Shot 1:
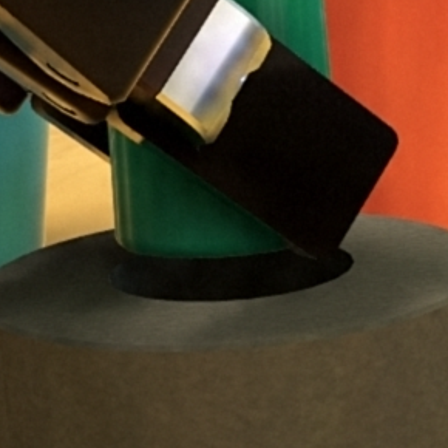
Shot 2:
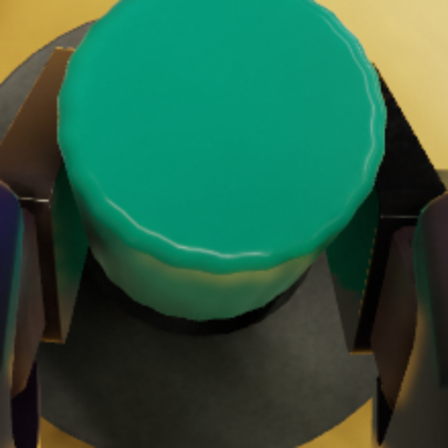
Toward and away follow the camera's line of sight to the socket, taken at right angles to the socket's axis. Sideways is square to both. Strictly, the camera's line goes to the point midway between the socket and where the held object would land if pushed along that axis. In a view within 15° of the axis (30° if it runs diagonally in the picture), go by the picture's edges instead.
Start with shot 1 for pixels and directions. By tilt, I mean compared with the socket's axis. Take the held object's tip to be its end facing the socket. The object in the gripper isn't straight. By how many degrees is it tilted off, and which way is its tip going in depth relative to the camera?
3°, tip toward the camera
